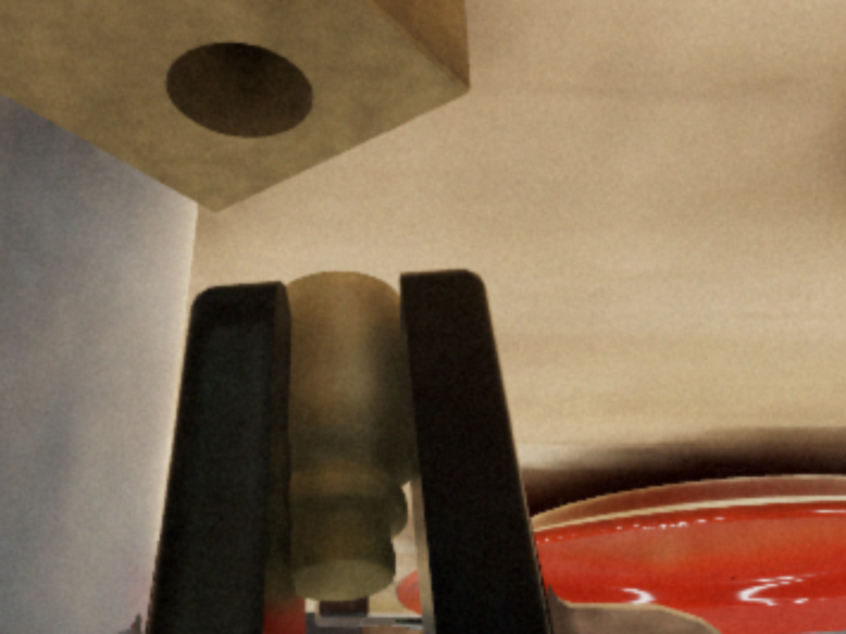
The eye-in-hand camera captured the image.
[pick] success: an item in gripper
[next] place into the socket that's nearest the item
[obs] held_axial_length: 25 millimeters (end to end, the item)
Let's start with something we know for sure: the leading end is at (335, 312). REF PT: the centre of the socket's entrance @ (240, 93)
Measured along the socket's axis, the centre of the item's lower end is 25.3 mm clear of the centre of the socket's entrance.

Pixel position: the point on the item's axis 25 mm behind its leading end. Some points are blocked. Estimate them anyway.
(344, 585)
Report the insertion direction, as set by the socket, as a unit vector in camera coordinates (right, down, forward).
[0.00, -0.86, 0.52]
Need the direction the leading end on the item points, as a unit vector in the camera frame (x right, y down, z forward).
[-0.06, -0.75, 0.66]
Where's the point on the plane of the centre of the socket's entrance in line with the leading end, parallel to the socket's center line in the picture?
(342, 97)
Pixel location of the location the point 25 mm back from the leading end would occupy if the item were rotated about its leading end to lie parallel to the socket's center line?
(327, 602)
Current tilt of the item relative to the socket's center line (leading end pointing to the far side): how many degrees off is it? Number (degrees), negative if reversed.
+11
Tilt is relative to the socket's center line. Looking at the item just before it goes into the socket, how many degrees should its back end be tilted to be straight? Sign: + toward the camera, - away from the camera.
-11°
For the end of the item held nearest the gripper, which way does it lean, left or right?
right
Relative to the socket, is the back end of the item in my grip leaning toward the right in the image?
Yes
